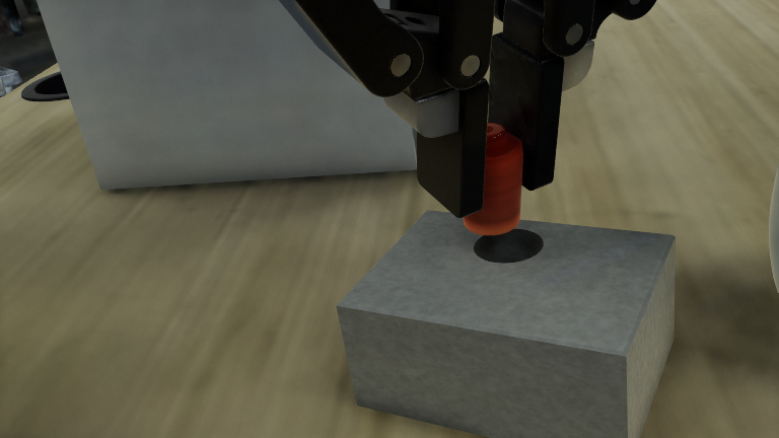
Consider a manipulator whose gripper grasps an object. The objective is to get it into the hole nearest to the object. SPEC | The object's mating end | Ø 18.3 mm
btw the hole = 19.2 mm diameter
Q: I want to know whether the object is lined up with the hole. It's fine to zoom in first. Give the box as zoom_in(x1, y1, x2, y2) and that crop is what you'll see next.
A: zoom_in(410, 100, 610, 300)
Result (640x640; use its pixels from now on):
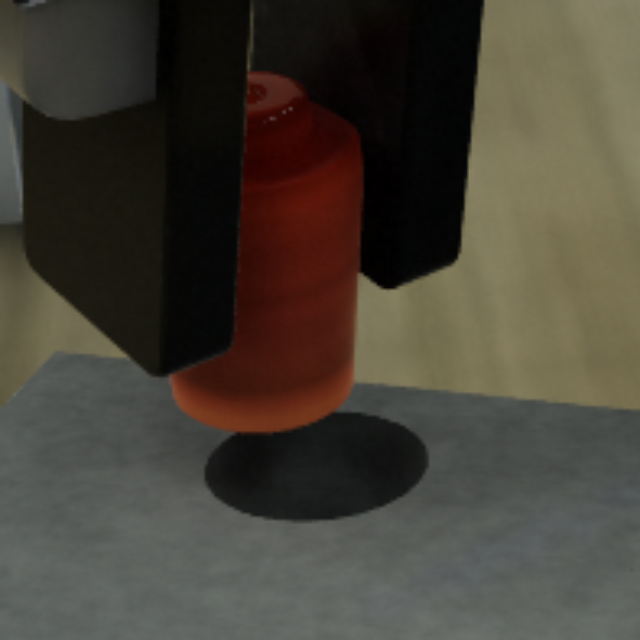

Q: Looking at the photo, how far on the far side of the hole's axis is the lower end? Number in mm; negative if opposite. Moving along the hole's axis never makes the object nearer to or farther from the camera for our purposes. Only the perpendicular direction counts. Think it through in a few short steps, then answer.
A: Lower end at (263, 387), hole at (315, 464)
Gap along the axis ≈ 5.6 mm
Pushed straight in, it lands at (268, 443)
Its miss has a component of 25.0 px to the far side
Scale that way ≈ 5.58 px/mm
Offset = 25.0 / 5.58 = 4.5 mm
Final answer: 4.5

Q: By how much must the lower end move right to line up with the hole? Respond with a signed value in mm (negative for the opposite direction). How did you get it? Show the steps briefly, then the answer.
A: Lower end at (263, 387), hole at (315, 464)
Gap along the axis ≈ 5.6 mm
Pushed straight in, it lands at (268, 443)
Its miss has a component of 44.4 px left
Scale that way ≈ 11.56 px/mm
Offset = 44.4 / 11.56 = 3.8 mm
Final answer: 3.8

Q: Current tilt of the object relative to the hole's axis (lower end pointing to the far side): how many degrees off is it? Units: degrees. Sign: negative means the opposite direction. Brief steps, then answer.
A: Lower end at (263, 387)
20 mm back along its center line: (248, 182)
If it were straight, that would be at (241, 176)
The difference has a component of 6.0 px to the near side
At about 4.69 px/mm, that's 6.0 / 4.69 = 1.3 mm
Its back end leans asin(1.3 / 20) = 4° that way, so its lower end points to the far side
Final answer: 4

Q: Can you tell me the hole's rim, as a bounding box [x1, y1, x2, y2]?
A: [204, 411, 427, 521]

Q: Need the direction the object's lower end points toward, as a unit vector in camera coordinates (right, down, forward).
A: [0.12, 0.85, 0.50]

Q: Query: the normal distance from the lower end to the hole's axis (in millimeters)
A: 5.9 mm
